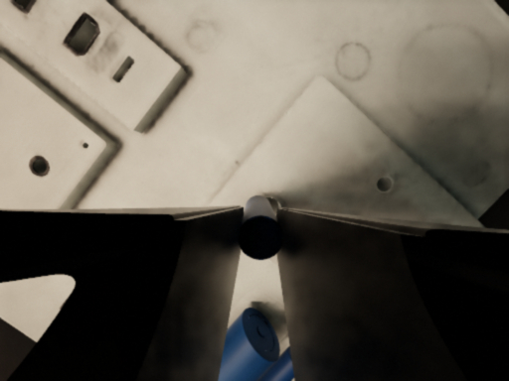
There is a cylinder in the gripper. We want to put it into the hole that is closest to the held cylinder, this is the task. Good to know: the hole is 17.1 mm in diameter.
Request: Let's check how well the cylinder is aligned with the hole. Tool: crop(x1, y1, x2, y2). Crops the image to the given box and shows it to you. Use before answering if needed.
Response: crop(220, 140, 320, 240)
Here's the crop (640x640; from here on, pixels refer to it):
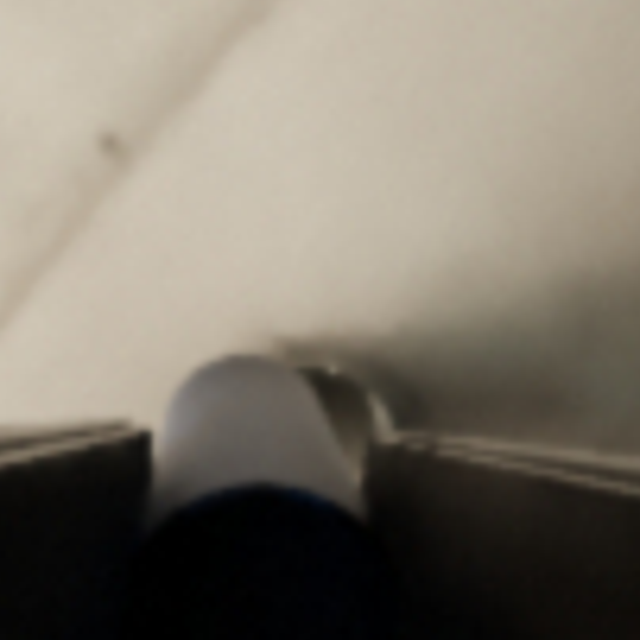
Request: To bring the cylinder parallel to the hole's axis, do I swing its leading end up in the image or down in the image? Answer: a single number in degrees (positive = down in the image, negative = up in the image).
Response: 1
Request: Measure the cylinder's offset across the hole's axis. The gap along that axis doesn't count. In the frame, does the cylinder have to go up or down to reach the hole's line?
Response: It has to go down in the frame.
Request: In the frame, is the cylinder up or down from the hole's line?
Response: It's up from the line in the frame.
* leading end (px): (244, 433)
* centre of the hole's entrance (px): (308, 455)
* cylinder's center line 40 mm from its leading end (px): (256, 572)
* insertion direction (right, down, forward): [-0.01, -0.10, 0.99]
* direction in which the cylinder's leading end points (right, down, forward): [0.00, -0.11, 0.99]
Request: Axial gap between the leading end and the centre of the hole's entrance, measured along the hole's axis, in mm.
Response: Unclear from nearly end-on: about 0 to 5 mm. A side view would help.
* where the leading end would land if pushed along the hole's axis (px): (243, 430)
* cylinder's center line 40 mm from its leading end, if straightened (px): (263, 564)
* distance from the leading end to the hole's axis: 7 mm
